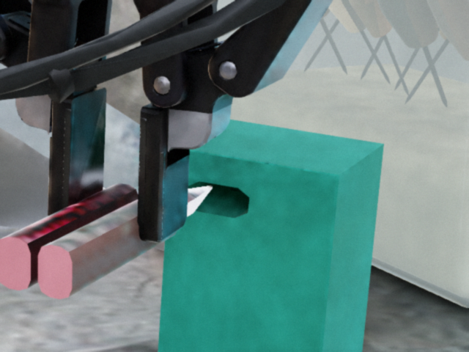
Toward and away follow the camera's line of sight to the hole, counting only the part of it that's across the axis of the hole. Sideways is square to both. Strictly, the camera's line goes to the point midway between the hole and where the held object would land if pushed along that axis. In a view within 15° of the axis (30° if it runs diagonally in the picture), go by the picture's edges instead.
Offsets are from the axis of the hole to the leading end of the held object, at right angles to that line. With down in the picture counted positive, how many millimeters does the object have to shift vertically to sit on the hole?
8 mm

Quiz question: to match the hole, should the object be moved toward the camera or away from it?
Toward it
